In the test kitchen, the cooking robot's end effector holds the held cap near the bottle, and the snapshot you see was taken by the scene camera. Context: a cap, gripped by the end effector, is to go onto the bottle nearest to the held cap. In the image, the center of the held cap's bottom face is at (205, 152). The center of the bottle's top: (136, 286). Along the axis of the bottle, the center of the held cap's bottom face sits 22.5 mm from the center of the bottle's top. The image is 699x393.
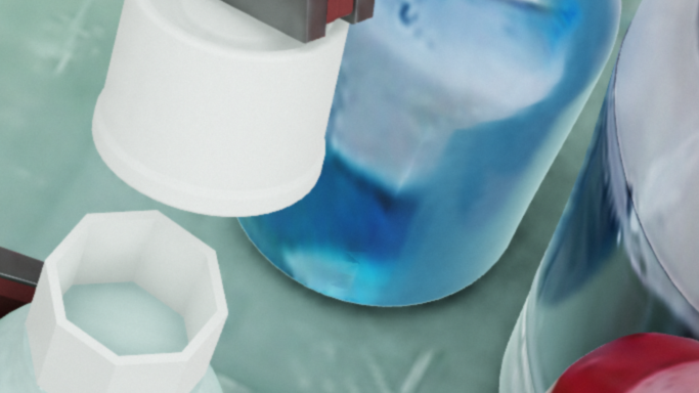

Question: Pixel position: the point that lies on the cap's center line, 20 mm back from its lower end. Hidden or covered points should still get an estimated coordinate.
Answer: (232, 30)
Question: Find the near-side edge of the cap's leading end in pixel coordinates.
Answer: (178, 216)
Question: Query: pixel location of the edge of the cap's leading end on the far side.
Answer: (230, 91)
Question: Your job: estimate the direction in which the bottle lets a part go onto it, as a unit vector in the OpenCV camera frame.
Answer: [-0.17, 0.51, 0.84]
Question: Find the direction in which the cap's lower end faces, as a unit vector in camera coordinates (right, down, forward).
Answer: [-0.17, 0.79, 0.60]
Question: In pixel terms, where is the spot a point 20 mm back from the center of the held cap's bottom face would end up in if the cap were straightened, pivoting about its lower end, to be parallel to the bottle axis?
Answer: (234, 70)
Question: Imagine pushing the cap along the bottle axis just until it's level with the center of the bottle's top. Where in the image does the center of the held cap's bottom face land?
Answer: (174, 239)
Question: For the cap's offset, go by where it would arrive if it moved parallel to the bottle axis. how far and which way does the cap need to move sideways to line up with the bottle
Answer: 2.8 mm left
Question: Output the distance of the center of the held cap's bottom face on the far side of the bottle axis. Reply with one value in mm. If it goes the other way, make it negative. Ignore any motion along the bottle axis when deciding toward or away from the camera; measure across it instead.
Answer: +9.3
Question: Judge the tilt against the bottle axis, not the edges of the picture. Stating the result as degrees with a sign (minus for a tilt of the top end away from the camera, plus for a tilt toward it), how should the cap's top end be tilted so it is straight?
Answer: +21°
